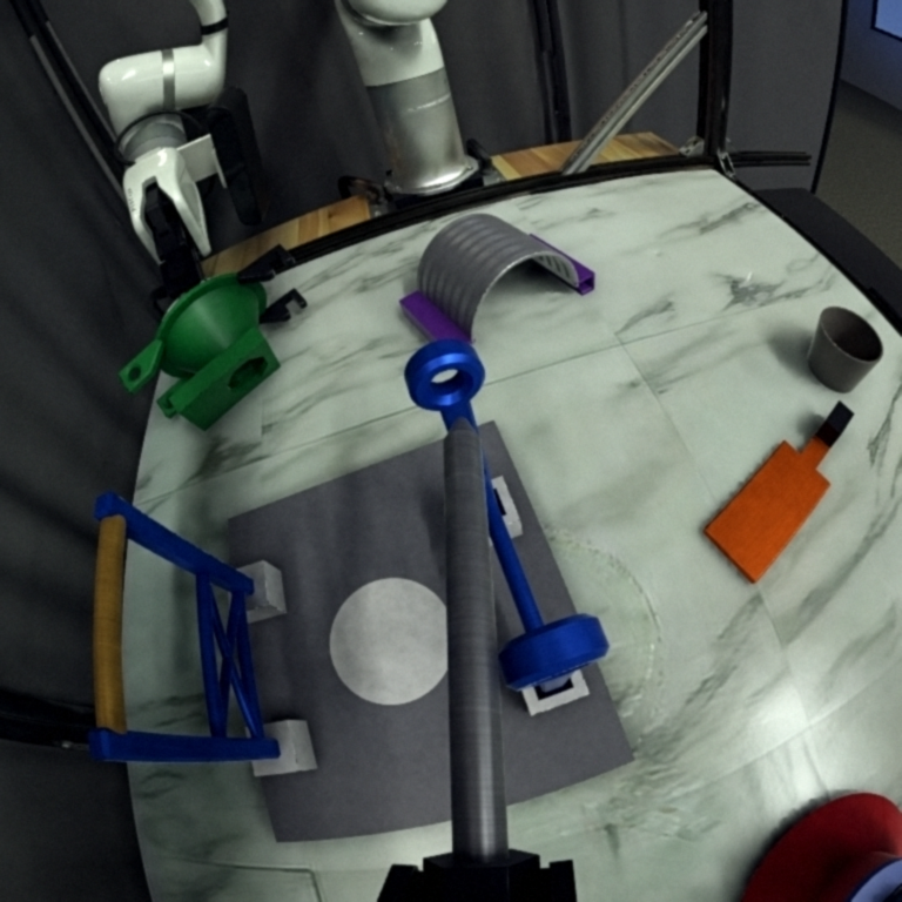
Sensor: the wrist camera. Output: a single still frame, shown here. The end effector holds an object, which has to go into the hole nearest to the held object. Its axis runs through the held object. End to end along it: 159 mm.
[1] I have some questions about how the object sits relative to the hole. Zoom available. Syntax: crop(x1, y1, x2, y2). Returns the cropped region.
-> crop(390, 320, 550, 480)
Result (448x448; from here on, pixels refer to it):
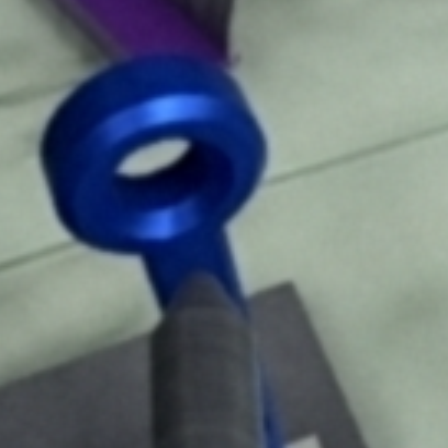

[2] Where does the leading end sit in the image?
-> (199, 282)

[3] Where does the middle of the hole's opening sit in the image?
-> (166, 190)

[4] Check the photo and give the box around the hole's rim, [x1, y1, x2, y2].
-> [103, 141, 228, 236]

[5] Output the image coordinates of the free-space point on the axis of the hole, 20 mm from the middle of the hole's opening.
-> (215, 310)

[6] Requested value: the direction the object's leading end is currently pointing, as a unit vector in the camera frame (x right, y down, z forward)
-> [-0.02, -0.77, 0.64]

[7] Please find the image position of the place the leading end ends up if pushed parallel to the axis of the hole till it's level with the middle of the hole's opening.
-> (162, 190)

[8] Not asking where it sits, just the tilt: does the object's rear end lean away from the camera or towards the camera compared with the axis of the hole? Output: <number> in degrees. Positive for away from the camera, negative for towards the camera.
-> -8

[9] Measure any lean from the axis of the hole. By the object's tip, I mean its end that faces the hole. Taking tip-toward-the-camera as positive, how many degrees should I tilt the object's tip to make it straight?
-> 8 degrees

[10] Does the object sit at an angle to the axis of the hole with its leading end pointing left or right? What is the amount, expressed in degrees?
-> right, 13°

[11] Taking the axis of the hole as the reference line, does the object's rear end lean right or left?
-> left
